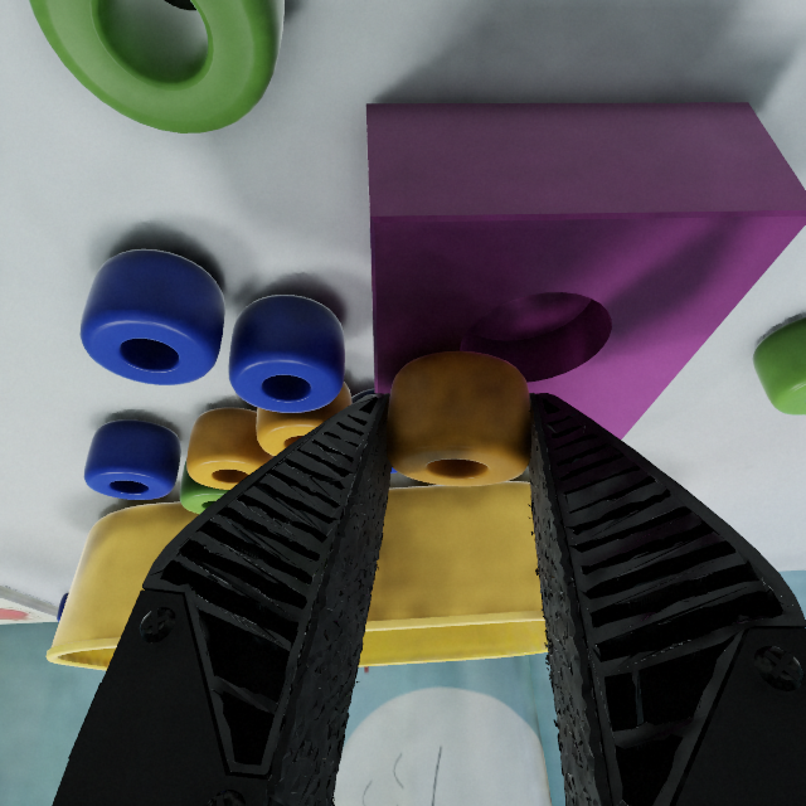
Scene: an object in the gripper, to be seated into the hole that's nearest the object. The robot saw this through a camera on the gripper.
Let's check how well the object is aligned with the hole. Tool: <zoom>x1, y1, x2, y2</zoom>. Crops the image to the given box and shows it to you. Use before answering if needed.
<zoom>200, 190, 660, 650</zoom>
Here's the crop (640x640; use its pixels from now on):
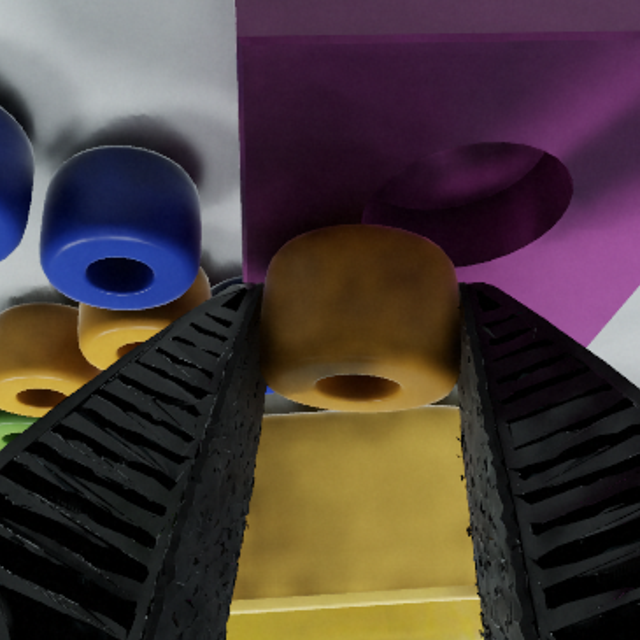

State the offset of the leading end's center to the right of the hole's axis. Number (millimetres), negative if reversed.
-16

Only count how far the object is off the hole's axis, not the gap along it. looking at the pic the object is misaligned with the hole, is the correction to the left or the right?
to the right

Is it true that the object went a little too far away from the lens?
Yes

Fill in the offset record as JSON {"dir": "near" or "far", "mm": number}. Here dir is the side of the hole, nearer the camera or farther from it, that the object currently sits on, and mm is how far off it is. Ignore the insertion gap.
{"dir": "far", "mm": 5}

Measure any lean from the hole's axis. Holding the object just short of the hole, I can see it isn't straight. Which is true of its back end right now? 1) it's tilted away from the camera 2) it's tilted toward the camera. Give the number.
1

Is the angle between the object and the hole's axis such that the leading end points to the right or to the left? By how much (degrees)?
Right, 8°

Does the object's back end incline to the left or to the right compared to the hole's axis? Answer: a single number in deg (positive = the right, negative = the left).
-8

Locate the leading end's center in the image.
(361, 264)

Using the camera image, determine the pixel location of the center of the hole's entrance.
(465, 213)

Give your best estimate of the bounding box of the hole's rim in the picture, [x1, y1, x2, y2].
[361, 142, 572, 268]

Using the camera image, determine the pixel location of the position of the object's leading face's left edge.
(273, 268)

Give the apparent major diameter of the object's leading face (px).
182 px

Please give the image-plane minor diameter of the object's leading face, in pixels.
83 px

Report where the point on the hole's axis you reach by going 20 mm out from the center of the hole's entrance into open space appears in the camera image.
(493, 340)

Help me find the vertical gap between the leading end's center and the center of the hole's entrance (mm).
2 mm

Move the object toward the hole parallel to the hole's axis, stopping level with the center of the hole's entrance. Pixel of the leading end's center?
(359, 250)
